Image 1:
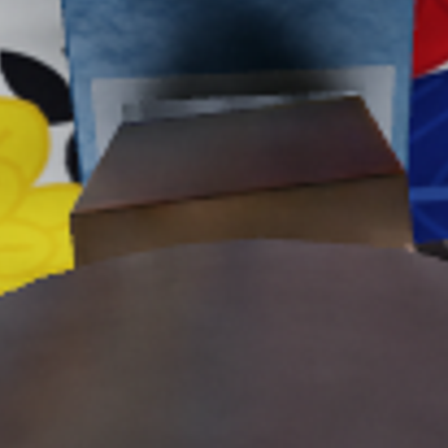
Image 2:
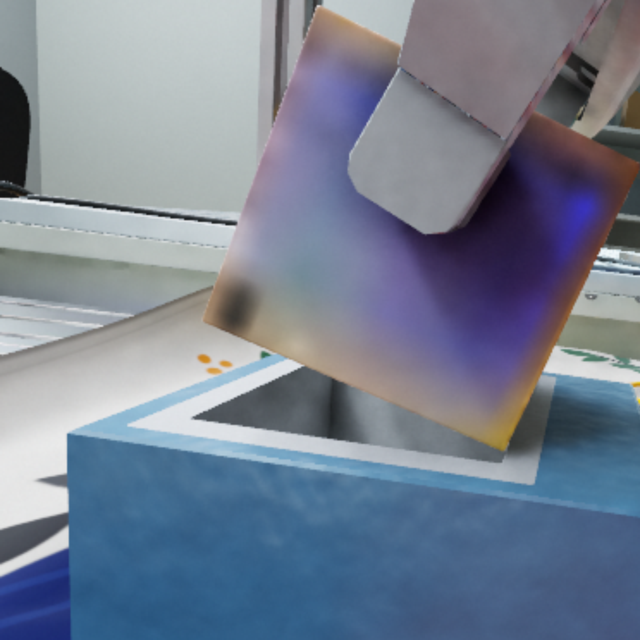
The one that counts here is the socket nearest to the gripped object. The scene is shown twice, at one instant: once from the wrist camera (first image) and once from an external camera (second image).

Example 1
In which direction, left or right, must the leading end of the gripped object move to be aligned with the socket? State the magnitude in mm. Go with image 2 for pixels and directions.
1 mm right
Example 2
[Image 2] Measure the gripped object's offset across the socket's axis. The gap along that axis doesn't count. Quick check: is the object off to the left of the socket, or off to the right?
It's off to the left.
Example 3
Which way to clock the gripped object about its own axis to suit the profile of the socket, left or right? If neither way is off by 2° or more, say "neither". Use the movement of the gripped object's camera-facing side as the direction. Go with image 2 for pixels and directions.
left
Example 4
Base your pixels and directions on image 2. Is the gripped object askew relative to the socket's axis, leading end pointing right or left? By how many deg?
17° left
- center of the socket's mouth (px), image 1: (248, 198)
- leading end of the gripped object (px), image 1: (254, 227)
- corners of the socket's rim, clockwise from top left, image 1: (121, 102), (366, 90), (361, 283), (139, 298)
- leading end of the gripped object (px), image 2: (398, 352)
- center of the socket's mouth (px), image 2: (397, 394)
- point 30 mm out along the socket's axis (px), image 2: (407, 270)
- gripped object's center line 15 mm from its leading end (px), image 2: (423, 295)
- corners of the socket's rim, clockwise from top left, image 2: (187, 418), (333, 352), (532, 379), (501, 463)
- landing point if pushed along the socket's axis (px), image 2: (394, 396)
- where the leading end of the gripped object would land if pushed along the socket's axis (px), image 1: (252, 199)
